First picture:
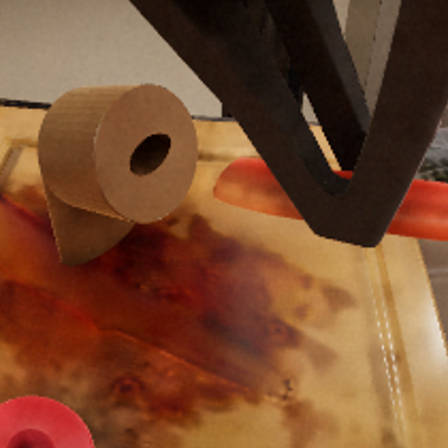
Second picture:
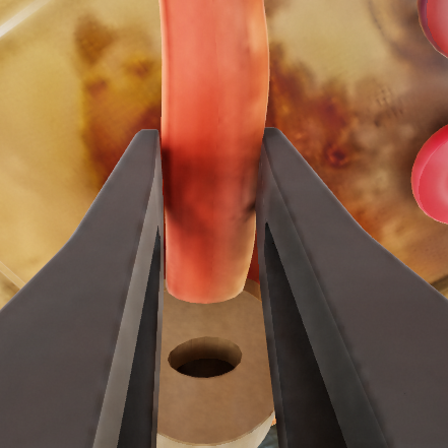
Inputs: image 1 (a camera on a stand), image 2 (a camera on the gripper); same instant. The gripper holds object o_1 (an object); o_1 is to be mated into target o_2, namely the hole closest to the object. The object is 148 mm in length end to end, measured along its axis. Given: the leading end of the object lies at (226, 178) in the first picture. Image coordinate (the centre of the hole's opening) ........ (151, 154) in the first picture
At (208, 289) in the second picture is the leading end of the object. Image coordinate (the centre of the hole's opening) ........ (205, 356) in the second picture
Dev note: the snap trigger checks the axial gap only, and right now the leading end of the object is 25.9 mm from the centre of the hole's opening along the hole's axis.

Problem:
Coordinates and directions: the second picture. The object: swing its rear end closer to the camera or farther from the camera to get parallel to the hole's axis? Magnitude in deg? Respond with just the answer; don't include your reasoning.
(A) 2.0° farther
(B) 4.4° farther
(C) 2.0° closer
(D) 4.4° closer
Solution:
D
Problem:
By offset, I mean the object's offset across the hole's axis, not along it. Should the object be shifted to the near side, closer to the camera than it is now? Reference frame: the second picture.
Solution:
Yes
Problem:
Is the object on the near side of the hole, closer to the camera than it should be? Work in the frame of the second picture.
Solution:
No
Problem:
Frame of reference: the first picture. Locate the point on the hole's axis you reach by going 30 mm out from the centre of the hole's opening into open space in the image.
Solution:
(234, 161)
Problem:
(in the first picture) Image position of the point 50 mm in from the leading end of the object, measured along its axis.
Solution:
(421, 208)
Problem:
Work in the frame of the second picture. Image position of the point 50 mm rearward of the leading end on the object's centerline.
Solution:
(214, 113)
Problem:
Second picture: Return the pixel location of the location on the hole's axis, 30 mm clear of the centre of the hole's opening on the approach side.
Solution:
(207, 304)
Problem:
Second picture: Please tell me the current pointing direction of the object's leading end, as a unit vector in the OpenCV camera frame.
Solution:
[-0.05, 0.60, 0.79]
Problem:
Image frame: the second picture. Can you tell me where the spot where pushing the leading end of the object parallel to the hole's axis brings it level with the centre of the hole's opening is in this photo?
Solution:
(206, 335)
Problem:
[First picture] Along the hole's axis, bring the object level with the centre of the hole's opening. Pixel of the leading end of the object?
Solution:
(156, 170)
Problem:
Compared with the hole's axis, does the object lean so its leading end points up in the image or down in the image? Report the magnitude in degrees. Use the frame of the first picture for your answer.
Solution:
Up, 3.7°
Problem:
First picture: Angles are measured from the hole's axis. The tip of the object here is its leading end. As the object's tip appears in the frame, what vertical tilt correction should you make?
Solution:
Tip tilted down
